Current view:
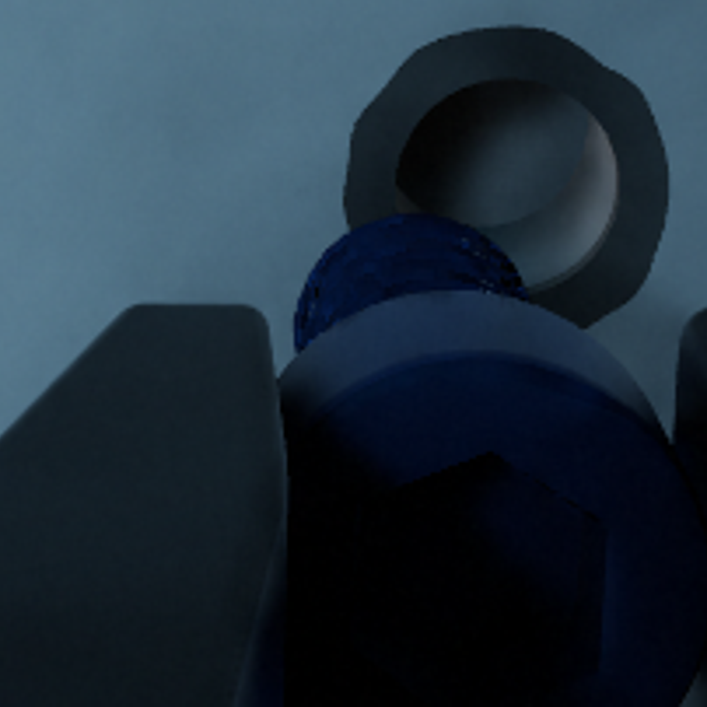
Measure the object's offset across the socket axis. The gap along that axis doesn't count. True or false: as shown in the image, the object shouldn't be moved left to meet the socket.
True
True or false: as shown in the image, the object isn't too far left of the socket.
False
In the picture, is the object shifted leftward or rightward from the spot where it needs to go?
It's shifted leftward.
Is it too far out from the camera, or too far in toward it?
Too far in toward the camera, 2 mm.
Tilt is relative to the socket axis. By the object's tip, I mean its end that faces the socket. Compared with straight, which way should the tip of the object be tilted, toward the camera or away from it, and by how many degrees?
Toward the camera, 5°
